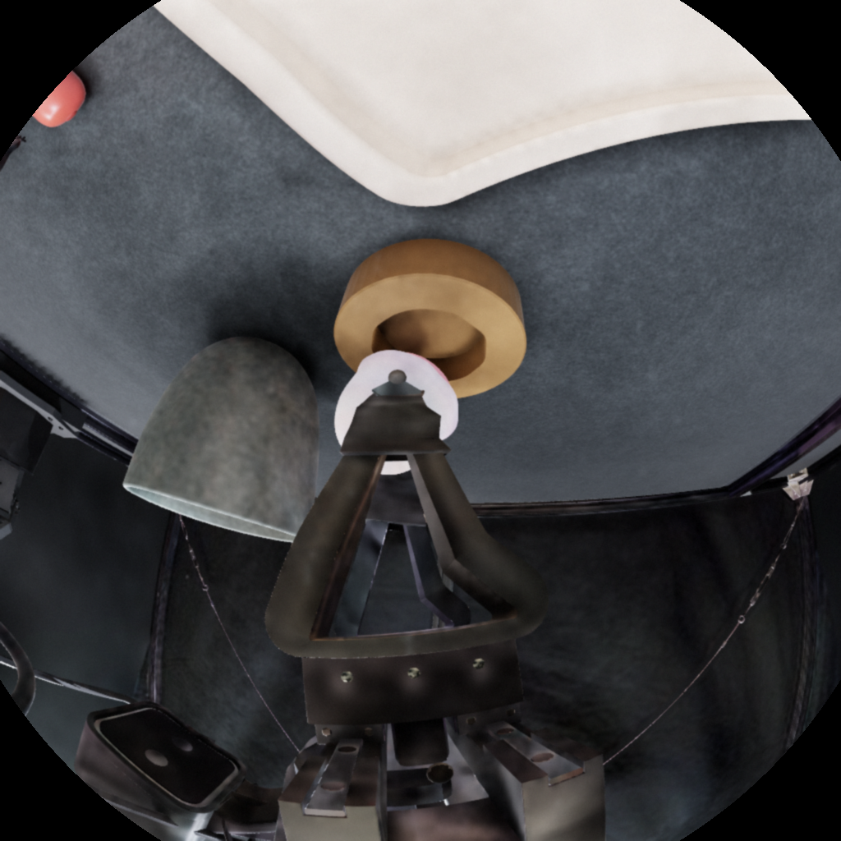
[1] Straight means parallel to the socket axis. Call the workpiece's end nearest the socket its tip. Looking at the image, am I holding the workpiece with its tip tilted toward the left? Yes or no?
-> No

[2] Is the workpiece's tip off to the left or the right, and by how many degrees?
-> The right, 23°

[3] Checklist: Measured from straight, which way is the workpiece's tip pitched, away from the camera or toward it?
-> The tip is pitched 8° away from the camera.

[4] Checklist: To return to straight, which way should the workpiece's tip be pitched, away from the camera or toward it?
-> The tip should be pitched 8° toward the camera.

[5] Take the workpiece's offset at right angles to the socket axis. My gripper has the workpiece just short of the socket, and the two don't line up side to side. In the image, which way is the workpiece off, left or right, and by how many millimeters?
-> Left, 3.2 mm

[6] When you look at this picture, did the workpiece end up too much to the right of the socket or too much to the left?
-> left

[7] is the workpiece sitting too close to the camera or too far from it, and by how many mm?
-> too far from the camera, 11.9 mm

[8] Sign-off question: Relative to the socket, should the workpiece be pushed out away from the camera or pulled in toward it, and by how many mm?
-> In toward the camera, 11.9 mm
